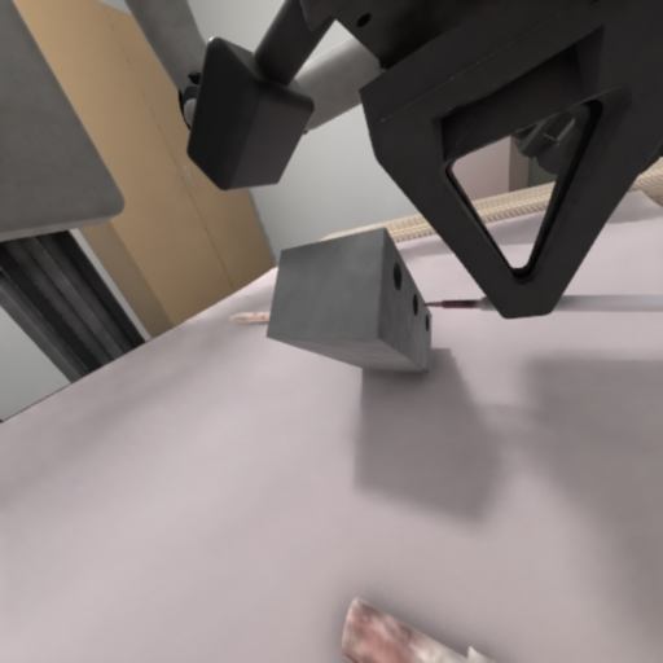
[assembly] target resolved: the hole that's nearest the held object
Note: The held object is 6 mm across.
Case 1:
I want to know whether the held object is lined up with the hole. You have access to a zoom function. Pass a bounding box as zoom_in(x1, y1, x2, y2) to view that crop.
zoom_in(380, 250, 510, 380)
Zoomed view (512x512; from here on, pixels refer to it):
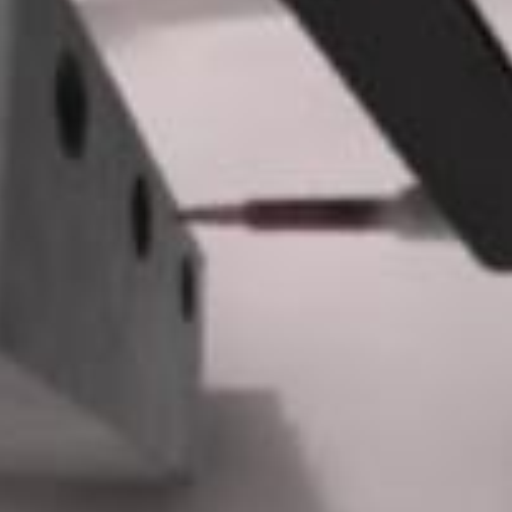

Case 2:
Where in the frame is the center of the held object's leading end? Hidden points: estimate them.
(171, 215)

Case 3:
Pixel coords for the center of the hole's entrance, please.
(142, 217)

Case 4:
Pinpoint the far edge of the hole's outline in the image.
(151, 216)

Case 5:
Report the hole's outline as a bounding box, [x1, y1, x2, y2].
[132, 172, 151, 261]

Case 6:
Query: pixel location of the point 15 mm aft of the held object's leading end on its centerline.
(317, 214)

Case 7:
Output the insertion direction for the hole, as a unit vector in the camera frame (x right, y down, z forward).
[-0.86, 0.01, 0.50]

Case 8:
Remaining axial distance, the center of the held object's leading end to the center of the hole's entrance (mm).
3.8 mm

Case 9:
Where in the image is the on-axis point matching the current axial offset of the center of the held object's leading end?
(175, 215)

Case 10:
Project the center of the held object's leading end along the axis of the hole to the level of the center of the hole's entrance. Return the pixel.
(137, 217)

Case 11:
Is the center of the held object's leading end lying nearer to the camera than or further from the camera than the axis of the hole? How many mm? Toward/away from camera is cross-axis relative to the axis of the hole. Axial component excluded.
Unclear from this view: somewhere between 7.0 mm nearer and 5.0 mm further. I'd look again from closer, or from another side.

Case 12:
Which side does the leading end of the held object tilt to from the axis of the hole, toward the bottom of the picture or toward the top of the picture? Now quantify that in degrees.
3 degrees up

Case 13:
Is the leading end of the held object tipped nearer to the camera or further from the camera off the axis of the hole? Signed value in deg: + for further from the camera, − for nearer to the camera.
-1
